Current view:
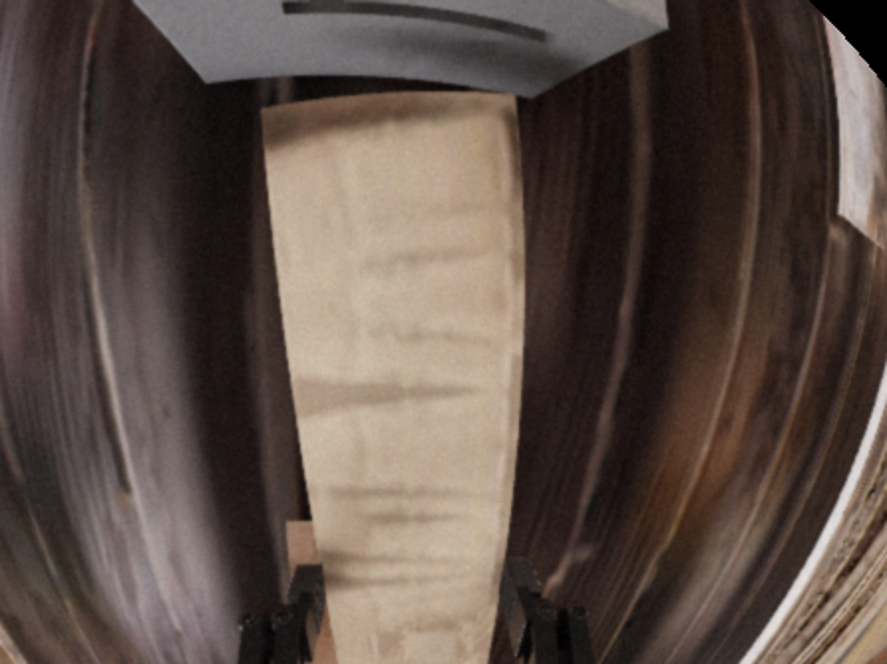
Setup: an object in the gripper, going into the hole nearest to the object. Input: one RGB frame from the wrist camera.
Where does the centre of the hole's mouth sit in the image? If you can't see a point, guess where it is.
(423, 12)

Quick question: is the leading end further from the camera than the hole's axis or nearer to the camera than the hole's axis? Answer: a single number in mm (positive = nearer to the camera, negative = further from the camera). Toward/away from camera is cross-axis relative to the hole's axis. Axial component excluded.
-3.5

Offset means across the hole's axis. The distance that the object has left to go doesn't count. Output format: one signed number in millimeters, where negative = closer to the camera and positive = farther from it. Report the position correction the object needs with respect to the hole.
-3.5

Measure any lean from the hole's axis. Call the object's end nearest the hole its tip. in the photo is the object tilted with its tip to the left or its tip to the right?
left

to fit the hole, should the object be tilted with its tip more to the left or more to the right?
right

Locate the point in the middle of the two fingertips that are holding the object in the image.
(413, 576)

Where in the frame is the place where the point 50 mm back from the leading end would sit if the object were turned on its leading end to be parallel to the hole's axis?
(382, 276)

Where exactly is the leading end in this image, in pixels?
(387, 94)

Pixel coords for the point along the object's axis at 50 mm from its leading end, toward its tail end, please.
(401, 276)

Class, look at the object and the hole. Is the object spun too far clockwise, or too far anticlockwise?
anticlockwise

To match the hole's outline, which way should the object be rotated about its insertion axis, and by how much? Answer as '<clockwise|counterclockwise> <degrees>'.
clockwise 8

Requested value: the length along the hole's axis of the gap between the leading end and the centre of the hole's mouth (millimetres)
24.5 mm

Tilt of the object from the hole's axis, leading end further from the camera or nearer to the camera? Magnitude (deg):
0°

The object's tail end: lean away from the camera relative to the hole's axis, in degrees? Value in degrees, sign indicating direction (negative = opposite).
0

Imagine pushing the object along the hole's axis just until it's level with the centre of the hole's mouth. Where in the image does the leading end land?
(389, 17)
